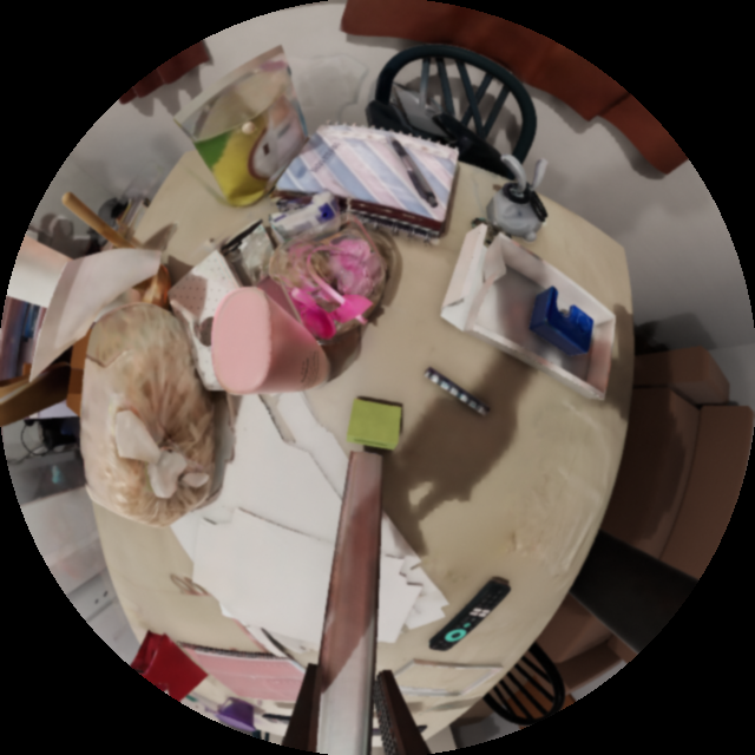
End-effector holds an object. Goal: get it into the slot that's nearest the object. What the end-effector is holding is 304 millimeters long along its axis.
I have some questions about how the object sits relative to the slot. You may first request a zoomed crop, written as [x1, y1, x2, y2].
[280, 410, 430, 560]
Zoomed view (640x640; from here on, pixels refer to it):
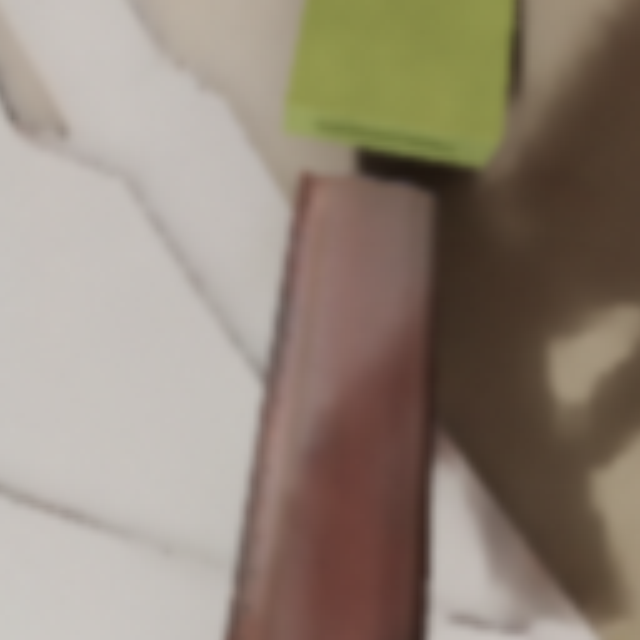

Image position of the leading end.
(371, 183)

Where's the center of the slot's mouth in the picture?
(389, 137)

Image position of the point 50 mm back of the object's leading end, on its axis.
(353, 370)

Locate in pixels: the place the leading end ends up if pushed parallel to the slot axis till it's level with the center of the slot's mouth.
(377, 138)

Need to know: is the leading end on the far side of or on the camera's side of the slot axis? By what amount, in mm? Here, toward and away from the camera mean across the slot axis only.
Hard to tell from this view: somewhere between 4 mm to the camera's side and 9 mm to the far side. I'd look again from closer, or from another side.

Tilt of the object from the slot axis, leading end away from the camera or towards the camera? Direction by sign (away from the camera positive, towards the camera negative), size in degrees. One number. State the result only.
+27

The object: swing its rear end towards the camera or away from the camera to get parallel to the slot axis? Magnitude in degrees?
away, 27°

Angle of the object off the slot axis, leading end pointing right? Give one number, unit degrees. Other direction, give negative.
-2

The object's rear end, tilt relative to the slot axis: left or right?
right

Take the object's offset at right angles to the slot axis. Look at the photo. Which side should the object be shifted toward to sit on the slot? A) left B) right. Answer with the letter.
B

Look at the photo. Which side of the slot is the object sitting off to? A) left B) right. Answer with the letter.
A
